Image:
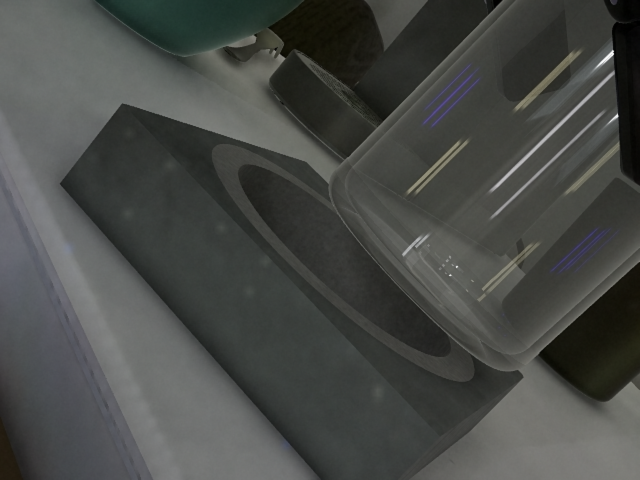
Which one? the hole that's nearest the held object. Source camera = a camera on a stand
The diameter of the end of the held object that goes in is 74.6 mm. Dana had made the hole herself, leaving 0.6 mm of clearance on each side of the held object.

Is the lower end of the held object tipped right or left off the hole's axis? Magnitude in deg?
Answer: left, 3 deg
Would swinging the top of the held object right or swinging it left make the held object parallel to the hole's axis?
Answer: left
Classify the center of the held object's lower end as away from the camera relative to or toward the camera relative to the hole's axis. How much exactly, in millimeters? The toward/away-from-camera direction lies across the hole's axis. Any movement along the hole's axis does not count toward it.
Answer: away, 6.9 mm
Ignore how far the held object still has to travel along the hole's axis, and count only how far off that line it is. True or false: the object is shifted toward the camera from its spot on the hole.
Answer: False
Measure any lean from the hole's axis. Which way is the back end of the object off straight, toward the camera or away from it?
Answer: Away from the camera, by 4°.
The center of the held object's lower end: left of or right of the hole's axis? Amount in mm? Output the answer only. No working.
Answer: right, 18.0 mm
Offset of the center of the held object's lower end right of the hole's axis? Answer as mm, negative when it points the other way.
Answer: 18.0
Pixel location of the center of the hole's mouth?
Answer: (347, 256)
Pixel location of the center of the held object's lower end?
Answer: (413, 281)
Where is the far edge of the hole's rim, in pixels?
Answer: (367, 240)
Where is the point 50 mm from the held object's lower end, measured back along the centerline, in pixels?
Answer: (545, 153)
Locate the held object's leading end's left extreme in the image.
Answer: (326, 193)
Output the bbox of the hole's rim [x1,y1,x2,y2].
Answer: [238, 164, 450, 356]
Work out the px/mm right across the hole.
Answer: 3.7
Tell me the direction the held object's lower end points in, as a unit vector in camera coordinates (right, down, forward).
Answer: [-0.70, 0.70, 0.15]
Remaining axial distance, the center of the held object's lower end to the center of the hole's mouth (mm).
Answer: 5.9 mm
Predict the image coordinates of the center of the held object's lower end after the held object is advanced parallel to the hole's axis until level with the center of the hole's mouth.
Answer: (398, 296)
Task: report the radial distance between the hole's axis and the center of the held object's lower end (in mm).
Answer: 19.3 mm
